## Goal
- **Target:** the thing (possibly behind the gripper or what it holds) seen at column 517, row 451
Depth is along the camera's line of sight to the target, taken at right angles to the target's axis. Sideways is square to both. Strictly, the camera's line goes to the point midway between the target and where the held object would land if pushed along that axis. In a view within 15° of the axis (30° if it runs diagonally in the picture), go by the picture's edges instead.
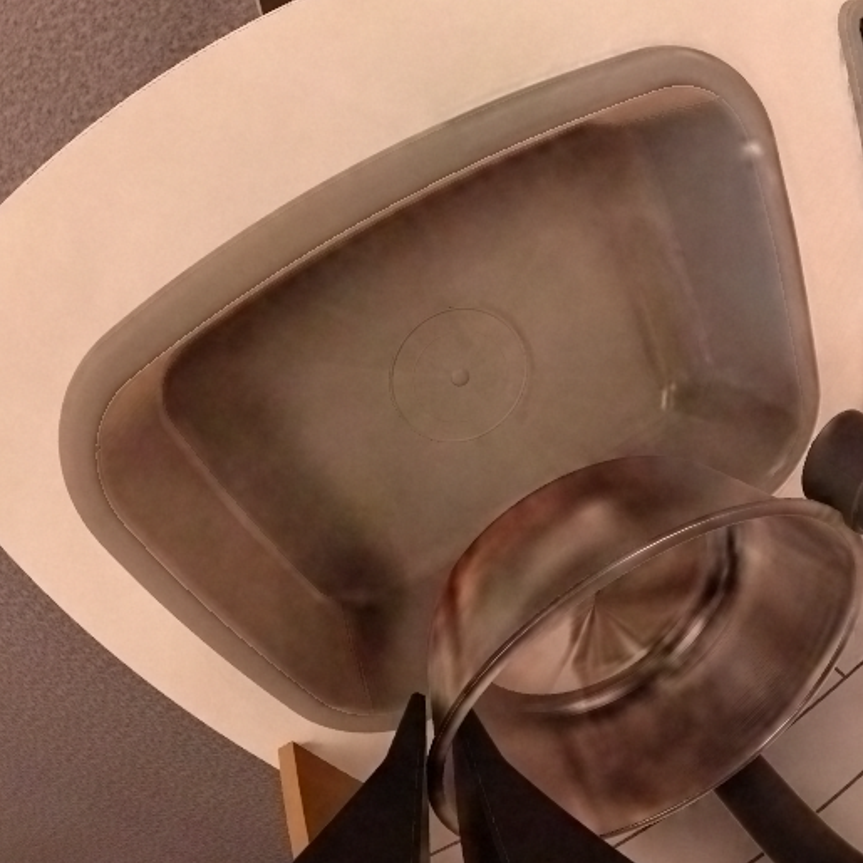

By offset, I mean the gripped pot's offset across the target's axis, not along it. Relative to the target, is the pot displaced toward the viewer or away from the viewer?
Away from the viewer

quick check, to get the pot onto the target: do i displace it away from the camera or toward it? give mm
toward the camera, 34 mm

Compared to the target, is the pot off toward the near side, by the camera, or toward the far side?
Toward the far side, 34 mm.
